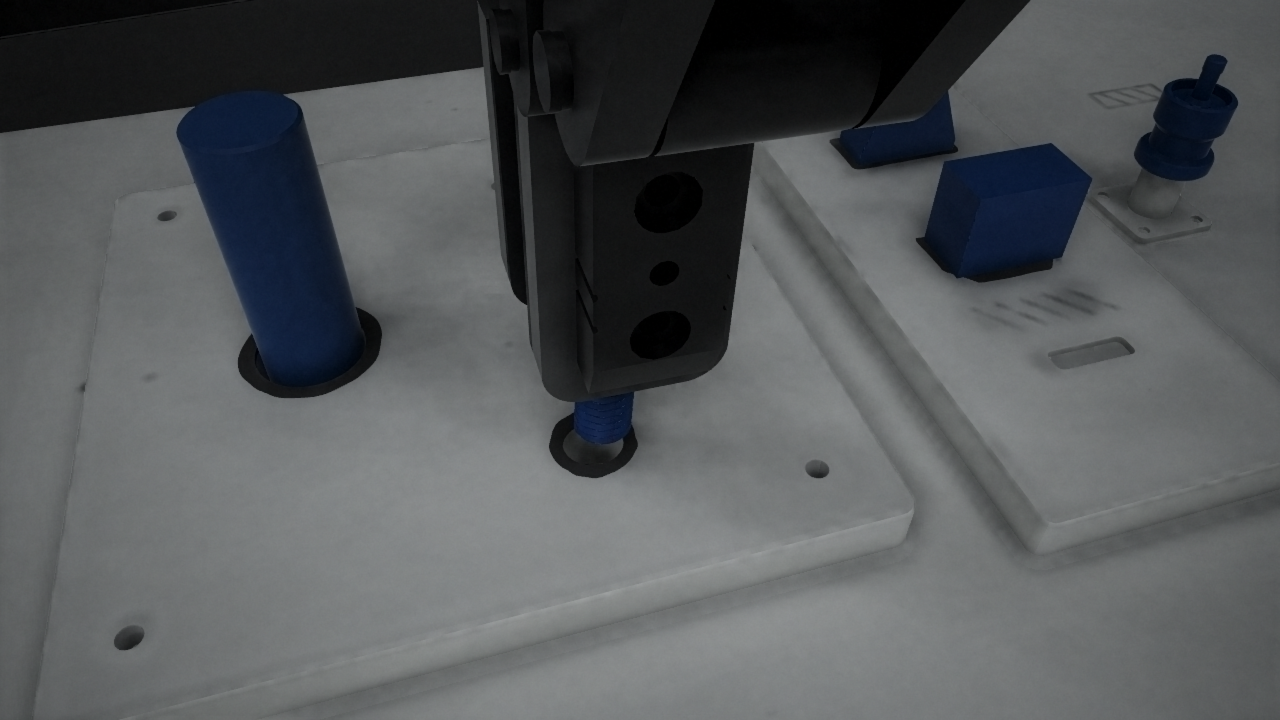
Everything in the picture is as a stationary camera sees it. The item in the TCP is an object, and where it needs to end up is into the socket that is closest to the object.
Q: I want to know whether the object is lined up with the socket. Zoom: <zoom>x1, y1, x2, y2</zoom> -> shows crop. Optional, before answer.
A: <zoom>520, 370, 660, 510</zoom>
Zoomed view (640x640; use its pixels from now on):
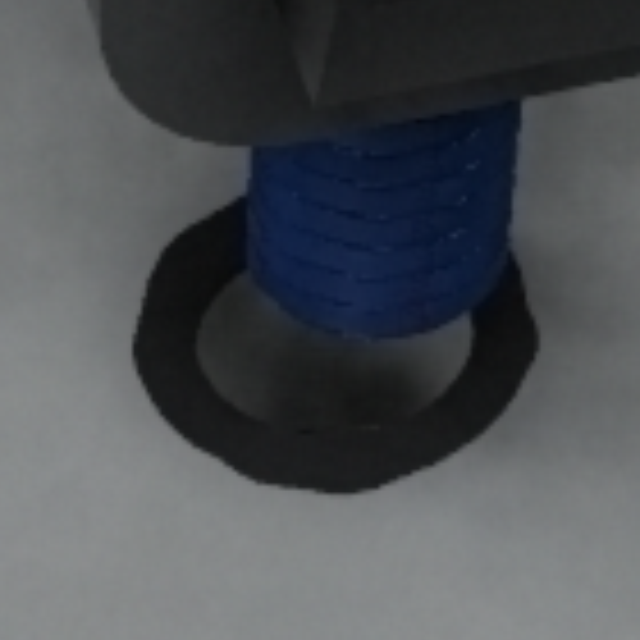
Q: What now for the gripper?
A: Tilt the object's upper end 4 degrees left, pivoting on its lower end. Shift the object 1.4 mm left and 2.0 mm away from the camera. Then guide it straight in.
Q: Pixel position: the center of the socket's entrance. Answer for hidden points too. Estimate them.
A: (333, 326)
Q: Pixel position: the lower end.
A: (377, 248)
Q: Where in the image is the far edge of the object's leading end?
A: (372, 154)
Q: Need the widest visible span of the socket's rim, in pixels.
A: 282
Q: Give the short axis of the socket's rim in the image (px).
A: 210
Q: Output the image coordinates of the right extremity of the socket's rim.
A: (474, 320)
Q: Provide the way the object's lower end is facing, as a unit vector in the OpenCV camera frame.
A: [-0.08, 0.74, 0.67]
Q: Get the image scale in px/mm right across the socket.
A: 31.8
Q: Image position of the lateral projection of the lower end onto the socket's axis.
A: (328, 202)
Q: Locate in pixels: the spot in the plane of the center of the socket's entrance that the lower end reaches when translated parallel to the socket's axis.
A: (381, 372)
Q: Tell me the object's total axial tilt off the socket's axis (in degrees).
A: 5
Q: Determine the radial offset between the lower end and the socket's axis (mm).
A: 2.4
